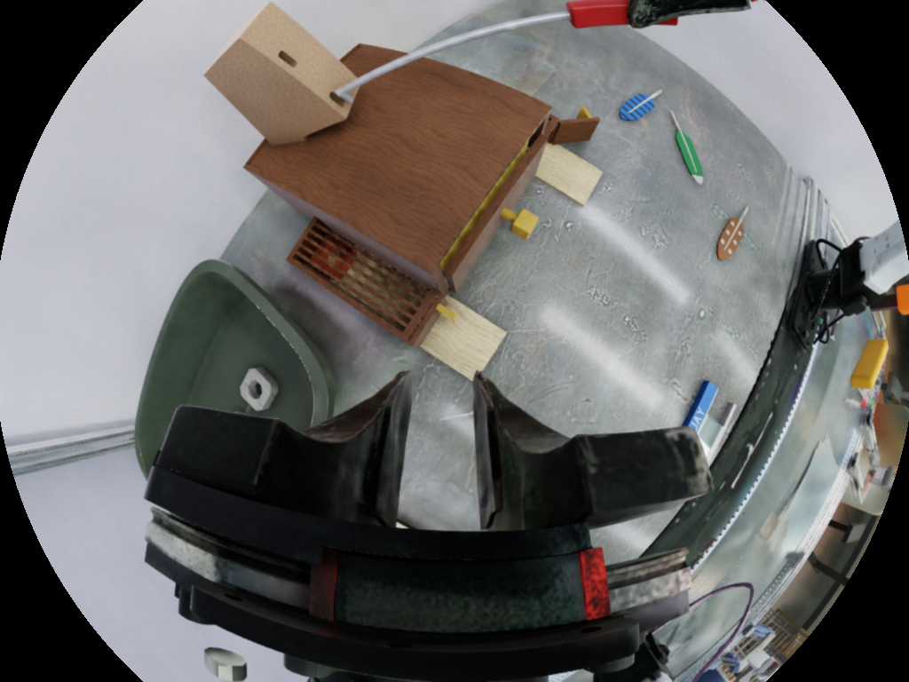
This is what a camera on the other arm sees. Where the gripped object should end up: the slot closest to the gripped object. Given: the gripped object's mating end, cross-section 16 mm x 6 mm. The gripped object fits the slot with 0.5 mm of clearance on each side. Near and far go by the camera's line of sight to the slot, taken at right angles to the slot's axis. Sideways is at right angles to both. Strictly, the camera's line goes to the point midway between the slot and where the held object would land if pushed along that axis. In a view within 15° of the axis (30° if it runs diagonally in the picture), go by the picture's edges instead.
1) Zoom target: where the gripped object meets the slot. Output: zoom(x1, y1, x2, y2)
zoom(300, 40, 400, 140)
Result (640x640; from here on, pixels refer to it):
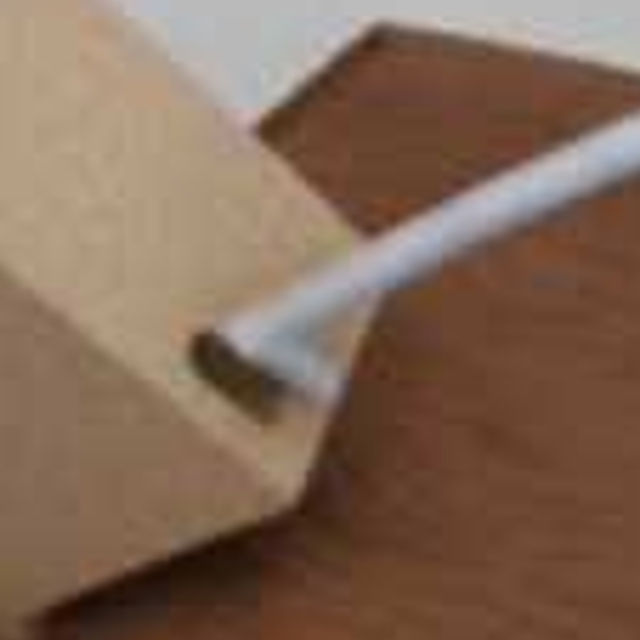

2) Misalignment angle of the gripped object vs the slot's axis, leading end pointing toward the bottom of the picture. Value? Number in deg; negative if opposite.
6

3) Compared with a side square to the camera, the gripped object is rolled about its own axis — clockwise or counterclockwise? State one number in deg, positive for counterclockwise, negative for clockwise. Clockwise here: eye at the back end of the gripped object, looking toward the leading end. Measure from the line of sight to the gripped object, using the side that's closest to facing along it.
25
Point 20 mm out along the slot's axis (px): (362, 328)
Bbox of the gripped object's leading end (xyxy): [228, 318, 308, 411]

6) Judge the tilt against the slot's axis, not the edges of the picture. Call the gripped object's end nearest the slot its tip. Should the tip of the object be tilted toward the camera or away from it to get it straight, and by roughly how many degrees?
Away from the camera, 12°

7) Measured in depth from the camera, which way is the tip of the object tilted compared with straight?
Toward the camera
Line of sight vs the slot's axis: 50°
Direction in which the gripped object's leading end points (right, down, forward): [-0.93, 0.11, 0.36]
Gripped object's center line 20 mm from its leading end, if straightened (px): (398, 313)
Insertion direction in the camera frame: [-0.91, -0.13, 0.40]
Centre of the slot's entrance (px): (237, 379)
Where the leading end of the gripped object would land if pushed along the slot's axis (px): (236, 379)
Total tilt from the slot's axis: 14°
